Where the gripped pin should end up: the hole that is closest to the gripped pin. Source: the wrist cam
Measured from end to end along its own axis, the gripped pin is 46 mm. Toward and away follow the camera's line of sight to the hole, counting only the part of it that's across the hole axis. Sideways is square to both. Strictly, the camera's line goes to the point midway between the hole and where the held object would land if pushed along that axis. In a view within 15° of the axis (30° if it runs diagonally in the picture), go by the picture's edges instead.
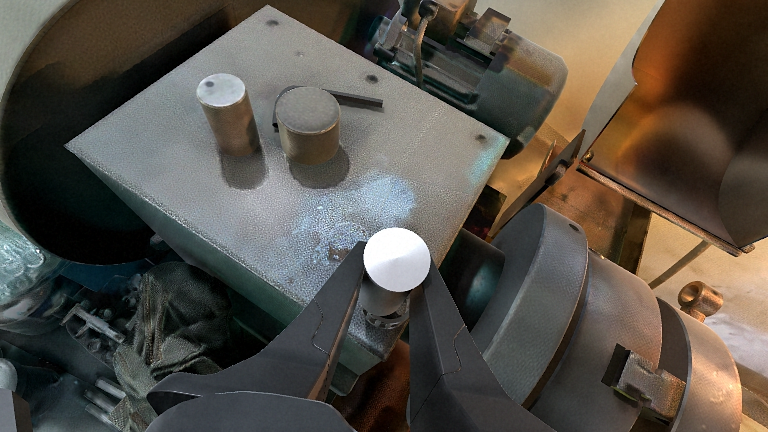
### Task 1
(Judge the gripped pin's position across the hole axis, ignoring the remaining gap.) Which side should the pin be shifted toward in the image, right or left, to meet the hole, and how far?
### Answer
Right, 4 mm

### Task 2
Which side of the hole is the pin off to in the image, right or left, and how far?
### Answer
Left, 4 mm

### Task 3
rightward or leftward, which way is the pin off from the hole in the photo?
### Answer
leftward

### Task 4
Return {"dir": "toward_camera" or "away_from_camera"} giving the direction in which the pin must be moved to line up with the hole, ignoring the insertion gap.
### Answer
{"dir": "away_from_camera"}
